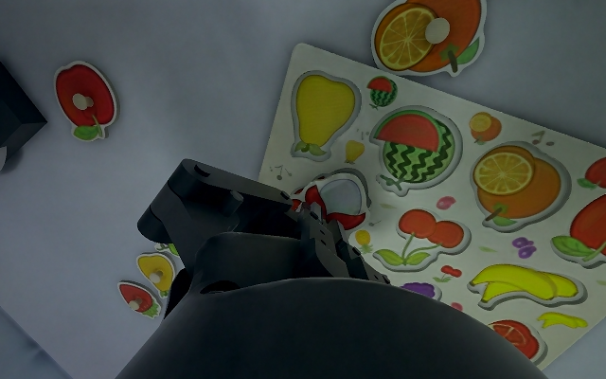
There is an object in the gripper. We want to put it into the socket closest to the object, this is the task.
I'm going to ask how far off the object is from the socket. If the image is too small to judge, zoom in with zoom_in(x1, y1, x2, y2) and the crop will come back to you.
zoom_in(270, 120, 440, 290)
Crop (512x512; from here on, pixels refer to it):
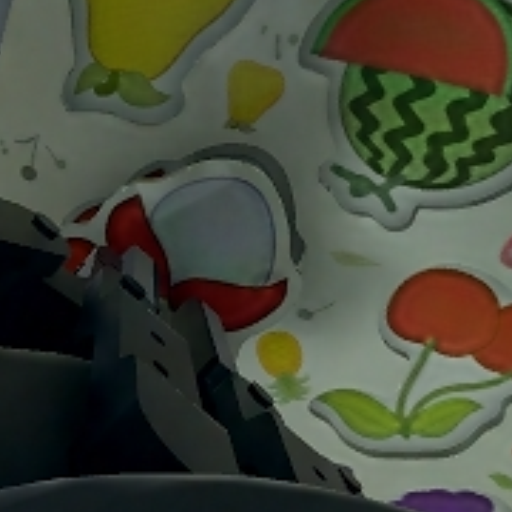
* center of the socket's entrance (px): (176, 262)
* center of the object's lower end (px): (157, 295)
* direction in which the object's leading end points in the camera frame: [0.11, -0.27, 0.96]
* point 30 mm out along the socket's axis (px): (165, 314)
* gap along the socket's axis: 26.3 mm
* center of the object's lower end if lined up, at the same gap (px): (167, 307)
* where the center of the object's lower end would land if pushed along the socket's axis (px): (168, 251)
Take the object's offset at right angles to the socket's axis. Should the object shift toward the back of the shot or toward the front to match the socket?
Toward the back
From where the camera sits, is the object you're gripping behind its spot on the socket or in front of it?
In front
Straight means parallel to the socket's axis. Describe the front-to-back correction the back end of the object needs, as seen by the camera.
Leaning away from the camera
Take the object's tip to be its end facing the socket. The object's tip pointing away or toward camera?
away
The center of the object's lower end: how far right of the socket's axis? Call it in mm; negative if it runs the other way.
-2.9
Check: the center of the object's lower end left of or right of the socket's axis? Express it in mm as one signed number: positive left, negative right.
2.9
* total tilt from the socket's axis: 6°
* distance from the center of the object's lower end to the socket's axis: 4.0 mm
